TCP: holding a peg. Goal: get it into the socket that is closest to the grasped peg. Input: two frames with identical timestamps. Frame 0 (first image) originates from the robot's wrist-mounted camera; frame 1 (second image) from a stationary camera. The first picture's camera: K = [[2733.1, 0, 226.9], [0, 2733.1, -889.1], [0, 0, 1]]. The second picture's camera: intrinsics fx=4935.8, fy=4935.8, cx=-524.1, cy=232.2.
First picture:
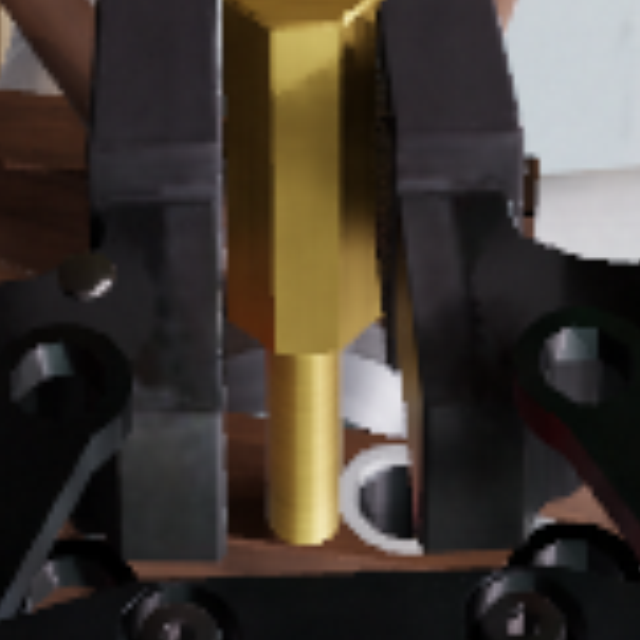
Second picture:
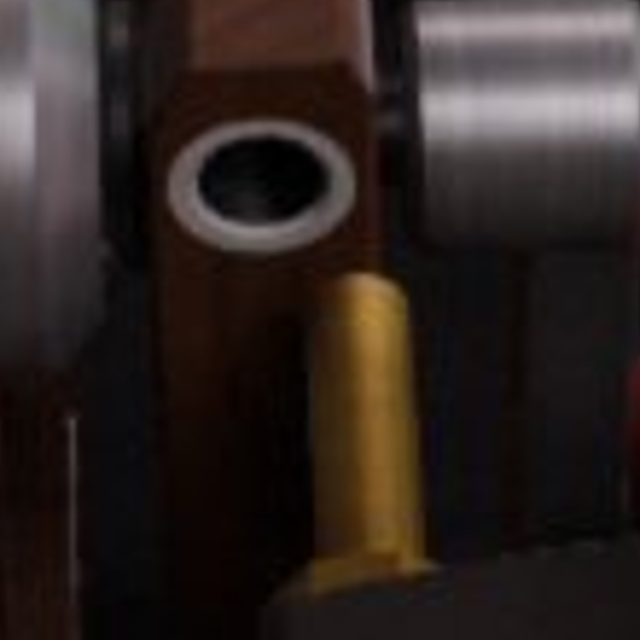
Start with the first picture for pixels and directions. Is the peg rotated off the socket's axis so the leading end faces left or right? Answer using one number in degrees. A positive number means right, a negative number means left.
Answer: 0.9

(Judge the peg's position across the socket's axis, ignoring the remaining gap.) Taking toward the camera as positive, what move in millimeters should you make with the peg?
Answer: -3.9 mm

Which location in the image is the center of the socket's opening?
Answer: (402, 499)

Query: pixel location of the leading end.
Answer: (304, 523)

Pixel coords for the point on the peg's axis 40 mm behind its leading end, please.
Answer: (302, 49)

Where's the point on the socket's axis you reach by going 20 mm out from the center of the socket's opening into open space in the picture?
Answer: (410, 274)

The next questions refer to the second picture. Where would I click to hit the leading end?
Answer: (355, 295)

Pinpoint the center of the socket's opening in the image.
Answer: (261, 185)

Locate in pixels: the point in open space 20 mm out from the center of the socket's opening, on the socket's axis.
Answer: (273, 501)

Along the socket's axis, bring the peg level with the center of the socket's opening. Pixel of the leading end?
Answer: (354, 272)

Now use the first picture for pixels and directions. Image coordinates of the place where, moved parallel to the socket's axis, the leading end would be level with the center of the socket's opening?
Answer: (304, 540)
